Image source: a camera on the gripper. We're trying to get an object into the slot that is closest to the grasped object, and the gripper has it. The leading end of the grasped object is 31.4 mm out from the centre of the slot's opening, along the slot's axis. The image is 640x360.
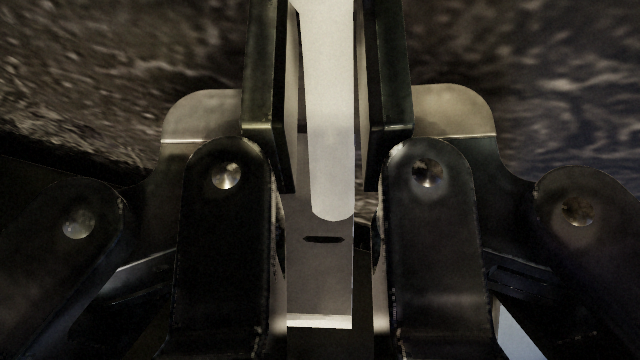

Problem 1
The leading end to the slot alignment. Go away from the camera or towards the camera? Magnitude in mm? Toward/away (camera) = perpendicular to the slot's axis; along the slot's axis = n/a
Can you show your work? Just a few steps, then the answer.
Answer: Leading end at (333, 219), slot at (323, 239)
Gap along the axis ≈ 31.4 mm
Pushed straight in, it lands at (336, 246)
Its miss has a component of 8.4 px towards the camera
Scale that way ≈ 2.6 px/mm
Offset = 8.4 / 2.6 = 3.2 mm
So: Away, 3.2 mm
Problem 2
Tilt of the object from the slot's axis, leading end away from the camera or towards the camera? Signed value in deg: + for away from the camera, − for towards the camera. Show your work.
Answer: If it were straight, the object would be seen about 19° from end-on
It's seen about 27° from end-on
Its rear end leans 27 - 19 = 8° away from the camera, so its leading end points towards the camera
So: -8
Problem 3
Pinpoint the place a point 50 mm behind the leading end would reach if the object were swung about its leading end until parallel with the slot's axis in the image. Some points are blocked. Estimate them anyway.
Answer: (325, 144)
